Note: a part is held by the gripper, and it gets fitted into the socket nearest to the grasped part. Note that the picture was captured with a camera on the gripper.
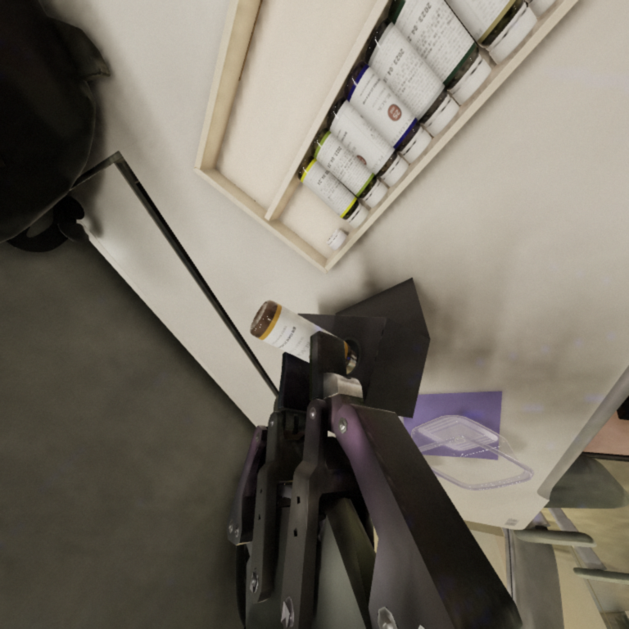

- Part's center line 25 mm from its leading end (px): (320, 348)
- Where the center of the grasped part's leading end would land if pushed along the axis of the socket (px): (359, 365)
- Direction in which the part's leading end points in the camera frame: [0.79, 0.47, 0.39]
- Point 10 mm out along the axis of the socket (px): (337, 352)
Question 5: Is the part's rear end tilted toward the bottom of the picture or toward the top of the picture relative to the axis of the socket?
Up
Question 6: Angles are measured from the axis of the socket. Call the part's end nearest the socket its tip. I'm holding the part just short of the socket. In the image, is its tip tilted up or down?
Down
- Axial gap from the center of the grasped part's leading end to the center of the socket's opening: 11.9 mm
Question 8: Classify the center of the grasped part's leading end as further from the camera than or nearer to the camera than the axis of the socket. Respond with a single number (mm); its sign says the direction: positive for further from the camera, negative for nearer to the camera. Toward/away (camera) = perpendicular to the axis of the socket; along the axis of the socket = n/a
-16.8
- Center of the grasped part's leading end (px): (347, 362)
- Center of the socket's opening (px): (346, 355)
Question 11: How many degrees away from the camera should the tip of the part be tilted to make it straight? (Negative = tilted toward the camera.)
5°
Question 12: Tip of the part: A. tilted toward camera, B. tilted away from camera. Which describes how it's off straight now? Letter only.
A
